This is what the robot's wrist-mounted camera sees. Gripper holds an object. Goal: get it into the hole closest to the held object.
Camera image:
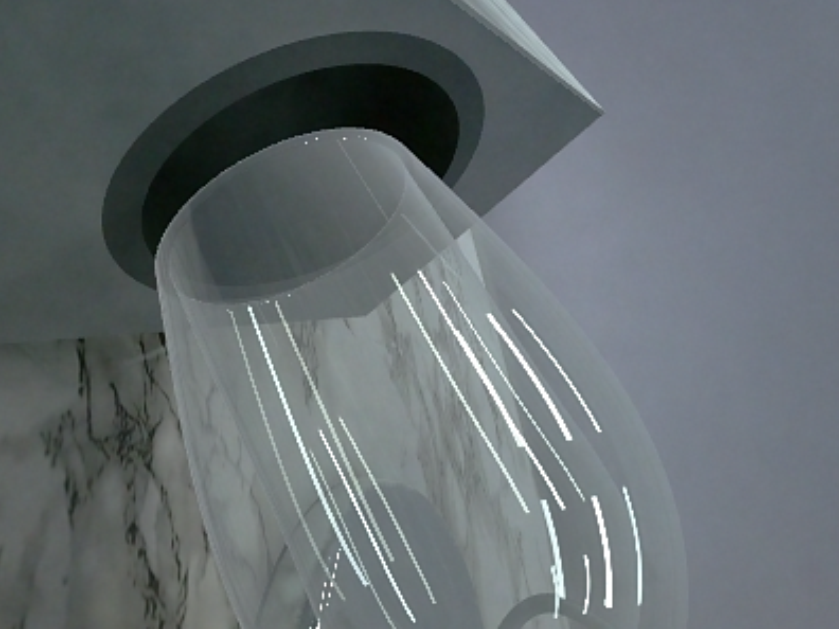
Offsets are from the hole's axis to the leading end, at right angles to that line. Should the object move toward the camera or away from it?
toward
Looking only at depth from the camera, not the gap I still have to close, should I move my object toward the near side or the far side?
Toward the near side.
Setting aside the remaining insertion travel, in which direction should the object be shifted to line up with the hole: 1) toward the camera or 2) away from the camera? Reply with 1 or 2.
1
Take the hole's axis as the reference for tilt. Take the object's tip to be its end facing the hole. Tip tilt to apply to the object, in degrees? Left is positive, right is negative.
-4°
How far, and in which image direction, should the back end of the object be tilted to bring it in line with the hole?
4° to the left
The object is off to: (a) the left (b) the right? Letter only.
a
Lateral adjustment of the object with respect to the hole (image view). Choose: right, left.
Right
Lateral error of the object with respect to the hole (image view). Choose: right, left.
Left
